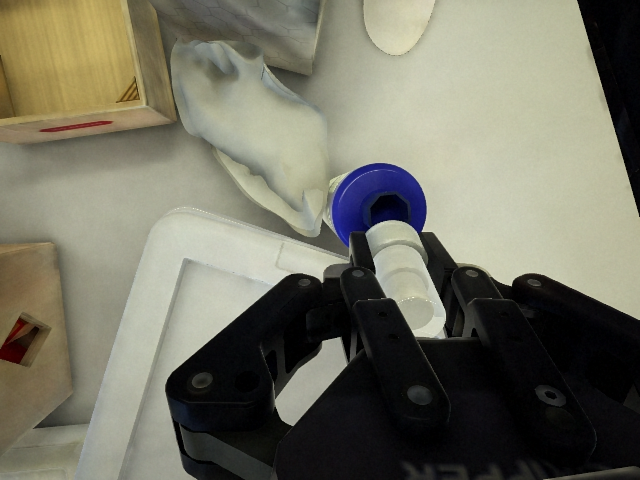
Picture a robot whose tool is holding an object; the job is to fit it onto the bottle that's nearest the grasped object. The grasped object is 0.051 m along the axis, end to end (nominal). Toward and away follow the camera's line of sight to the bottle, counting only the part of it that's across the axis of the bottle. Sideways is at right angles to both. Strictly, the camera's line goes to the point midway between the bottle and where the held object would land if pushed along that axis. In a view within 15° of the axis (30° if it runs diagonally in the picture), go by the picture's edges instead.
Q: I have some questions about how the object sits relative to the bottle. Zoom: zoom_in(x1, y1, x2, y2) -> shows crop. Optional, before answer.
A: zoom_in(270, 150, 510, 390)
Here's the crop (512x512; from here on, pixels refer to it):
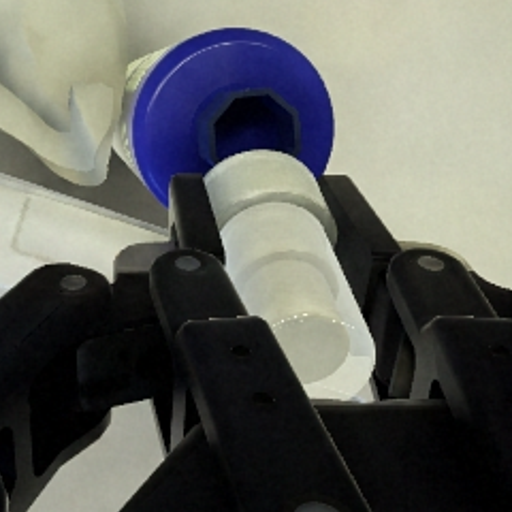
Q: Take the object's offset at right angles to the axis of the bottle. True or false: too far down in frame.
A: True
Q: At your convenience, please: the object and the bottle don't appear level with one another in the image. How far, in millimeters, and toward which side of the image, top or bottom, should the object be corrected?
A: Toward the top, 14.2 mm
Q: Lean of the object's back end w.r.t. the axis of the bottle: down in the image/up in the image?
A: down
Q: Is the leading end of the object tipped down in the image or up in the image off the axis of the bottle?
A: up
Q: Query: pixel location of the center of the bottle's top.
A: (255, 136)
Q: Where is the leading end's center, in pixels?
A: (255, 206)
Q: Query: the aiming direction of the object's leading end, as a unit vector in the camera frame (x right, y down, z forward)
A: [0.00, -0.49, 0.87]
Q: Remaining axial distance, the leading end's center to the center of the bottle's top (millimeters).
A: Can't tell exactly from nearly end-on: roughly 2 to 20 mm. A look from the side would help.
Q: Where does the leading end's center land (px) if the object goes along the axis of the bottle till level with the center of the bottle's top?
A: (249, 203)
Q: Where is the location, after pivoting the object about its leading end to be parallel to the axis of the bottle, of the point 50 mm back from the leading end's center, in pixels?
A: (337, 254)
